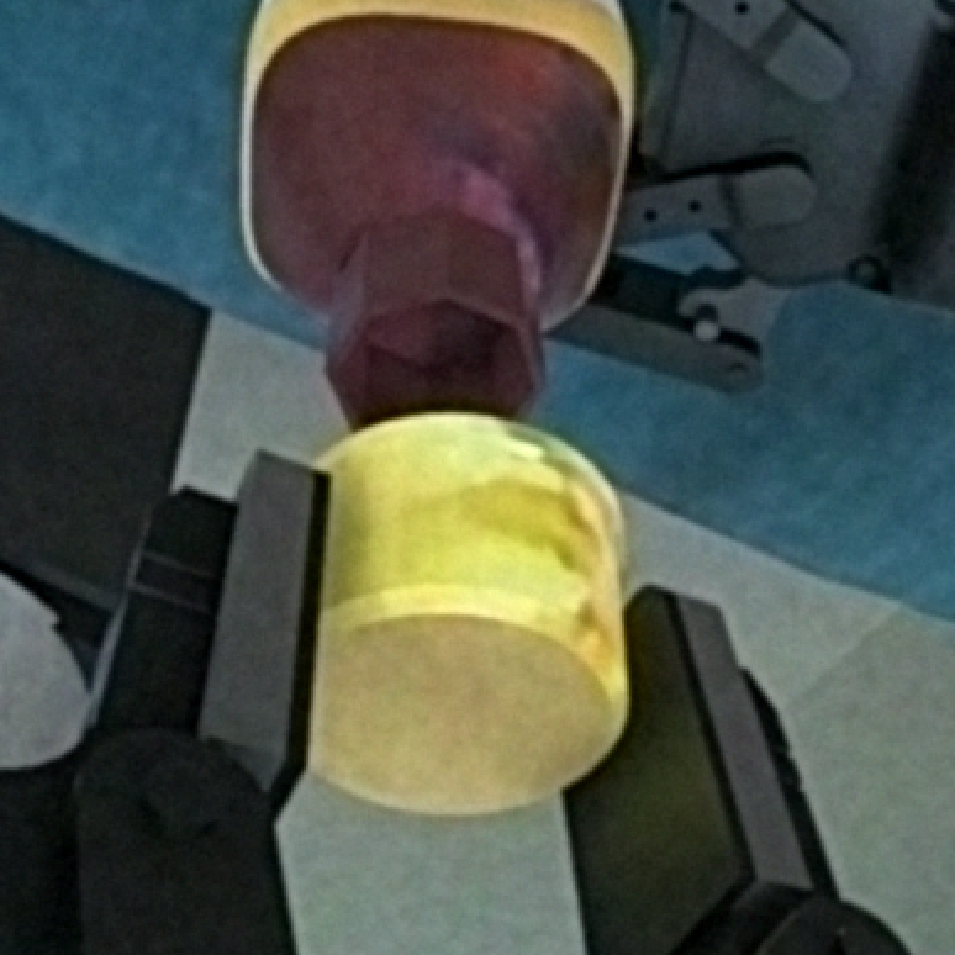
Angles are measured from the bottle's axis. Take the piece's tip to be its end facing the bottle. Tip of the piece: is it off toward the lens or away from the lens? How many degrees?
Away from the lens, 2.2°
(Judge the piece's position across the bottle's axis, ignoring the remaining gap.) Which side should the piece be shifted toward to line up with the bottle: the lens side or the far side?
the far side
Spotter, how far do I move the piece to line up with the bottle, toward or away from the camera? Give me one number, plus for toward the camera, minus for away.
-9.2 mm
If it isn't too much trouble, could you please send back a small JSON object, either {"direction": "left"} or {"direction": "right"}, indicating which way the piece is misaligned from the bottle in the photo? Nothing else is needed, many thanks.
{"direction": "right"}
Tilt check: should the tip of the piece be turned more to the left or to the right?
left
